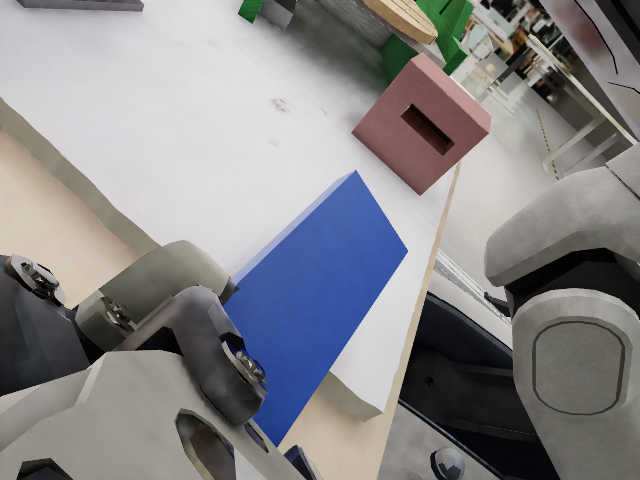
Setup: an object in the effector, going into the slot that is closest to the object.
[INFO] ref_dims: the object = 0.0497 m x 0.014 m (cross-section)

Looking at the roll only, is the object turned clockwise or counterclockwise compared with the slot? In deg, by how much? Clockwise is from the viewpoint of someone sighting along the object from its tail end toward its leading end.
clockwise, 17°
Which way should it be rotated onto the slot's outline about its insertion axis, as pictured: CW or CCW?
CCW
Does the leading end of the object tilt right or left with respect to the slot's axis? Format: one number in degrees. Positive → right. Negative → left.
10
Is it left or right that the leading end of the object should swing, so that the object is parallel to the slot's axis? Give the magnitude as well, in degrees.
left, 10°
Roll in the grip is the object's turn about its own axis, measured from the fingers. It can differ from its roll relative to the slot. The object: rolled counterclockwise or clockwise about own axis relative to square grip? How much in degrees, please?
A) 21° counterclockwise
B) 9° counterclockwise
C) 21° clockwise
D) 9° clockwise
D
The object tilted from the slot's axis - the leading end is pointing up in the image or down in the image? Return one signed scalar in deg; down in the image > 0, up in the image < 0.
-9
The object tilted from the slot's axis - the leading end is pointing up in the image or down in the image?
up
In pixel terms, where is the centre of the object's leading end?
(373, 215)
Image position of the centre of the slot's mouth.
(427, 130)
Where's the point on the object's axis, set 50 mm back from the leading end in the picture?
(320, 277)
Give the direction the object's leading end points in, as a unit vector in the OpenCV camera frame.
[0.53, -0.57, 0.63]
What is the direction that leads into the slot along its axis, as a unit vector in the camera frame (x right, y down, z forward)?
[0.38, -0.47, 0.80]
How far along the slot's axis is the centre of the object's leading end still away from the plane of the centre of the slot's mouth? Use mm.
Hard to tell at this size: about 161 to 198 mm. A closer look would settle it.
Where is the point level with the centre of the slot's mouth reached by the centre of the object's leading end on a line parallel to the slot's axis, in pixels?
(427, 129)
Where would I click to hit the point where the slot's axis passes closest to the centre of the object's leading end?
(373, 216)
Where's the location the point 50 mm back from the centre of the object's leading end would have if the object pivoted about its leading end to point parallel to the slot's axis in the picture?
(340, 267)
